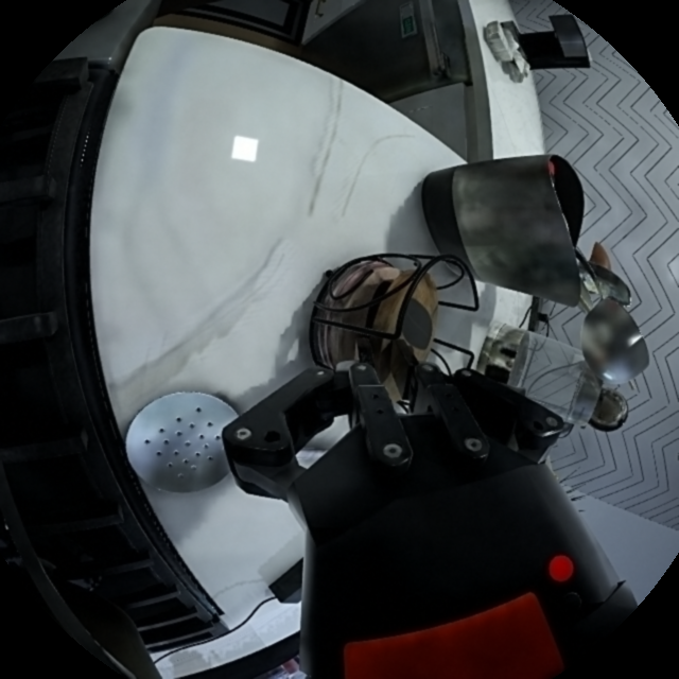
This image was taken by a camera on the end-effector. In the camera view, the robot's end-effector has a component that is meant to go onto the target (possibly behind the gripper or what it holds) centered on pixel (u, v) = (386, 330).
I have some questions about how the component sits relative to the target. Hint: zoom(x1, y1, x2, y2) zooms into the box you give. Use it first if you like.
zoom(230, 190, 480, 440)
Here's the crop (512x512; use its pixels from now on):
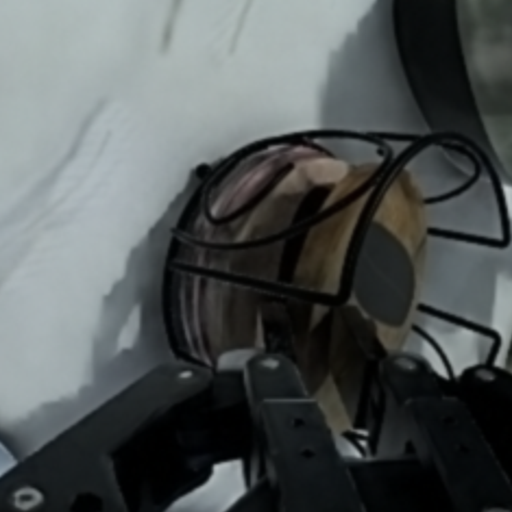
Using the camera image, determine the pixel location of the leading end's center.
(354, 298)
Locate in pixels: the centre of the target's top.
(321, 287)
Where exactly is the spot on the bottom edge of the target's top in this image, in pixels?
(282, 409)
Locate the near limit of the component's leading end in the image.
(290, 277)
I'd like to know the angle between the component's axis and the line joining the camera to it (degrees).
67°
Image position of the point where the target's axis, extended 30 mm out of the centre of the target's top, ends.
(385, 307)
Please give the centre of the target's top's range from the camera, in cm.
21.8 cm
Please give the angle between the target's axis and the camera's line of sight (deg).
52°
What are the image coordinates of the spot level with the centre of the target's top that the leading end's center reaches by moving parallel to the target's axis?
(322, 288)
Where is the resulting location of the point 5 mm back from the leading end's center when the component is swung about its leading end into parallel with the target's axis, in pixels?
(365, 301)
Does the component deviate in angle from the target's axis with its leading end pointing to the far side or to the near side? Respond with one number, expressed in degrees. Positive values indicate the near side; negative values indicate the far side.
11
